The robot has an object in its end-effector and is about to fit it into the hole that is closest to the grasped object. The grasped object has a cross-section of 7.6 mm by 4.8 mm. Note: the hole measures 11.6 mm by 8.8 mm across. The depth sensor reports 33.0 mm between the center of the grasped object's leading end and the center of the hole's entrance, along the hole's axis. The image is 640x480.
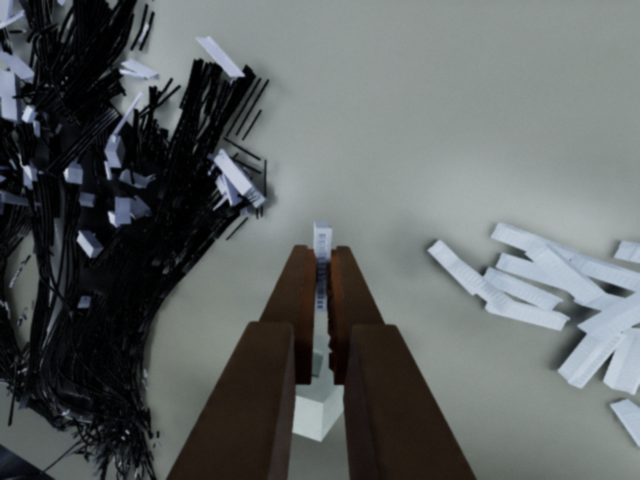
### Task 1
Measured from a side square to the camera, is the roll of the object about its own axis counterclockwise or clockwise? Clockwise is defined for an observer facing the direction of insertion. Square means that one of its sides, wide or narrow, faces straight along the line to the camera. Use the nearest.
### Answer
Counterclockwise
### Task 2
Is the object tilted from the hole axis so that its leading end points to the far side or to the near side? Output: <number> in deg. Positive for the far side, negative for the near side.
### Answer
-1
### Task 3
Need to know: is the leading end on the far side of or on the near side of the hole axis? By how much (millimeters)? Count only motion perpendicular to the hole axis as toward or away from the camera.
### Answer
0.5 mm to the near side
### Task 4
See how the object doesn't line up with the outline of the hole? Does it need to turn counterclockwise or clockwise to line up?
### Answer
clockwise
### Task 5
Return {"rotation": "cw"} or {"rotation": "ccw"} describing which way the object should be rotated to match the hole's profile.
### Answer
{"rotation": "cw"}
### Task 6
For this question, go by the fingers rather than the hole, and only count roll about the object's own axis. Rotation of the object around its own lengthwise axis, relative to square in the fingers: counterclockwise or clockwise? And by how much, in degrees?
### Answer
5° counterclockwise
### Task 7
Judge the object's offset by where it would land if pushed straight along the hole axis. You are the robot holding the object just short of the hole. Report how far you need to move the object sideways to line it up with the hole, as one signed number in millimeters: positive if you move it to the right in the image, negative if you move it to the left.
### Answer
-2.6 mm
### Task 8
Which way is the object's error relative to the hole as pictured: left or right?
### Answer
Right
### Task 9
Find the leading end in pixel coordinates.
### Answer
[319, 304]
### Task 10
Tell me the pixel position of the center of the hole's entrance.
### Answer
[312, 361]
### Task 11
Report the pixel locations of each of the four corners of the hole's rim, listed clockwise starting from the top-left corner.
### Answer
[306, 347], [324, 352], [318, 377], [298, 372]
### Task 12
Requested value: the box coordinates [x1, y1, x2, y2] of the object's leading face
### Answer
[312, 297, 327, 313]
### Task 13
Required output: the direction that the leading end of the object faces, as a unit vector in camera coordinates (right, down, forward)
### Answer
[-0.03, 0.91, 0.41]
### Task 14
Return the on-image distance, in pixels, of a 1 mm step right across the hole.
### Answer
2.3
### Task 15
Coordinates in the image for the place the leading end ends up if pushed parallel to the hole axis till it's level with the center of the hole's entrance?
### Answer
[317, 363]
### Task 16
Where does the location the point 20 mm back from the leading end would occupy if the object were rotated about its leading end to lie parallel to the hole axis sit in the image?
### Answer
[321, 257]
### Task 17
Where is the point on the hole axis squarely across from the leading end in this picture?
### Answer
[312, 303]
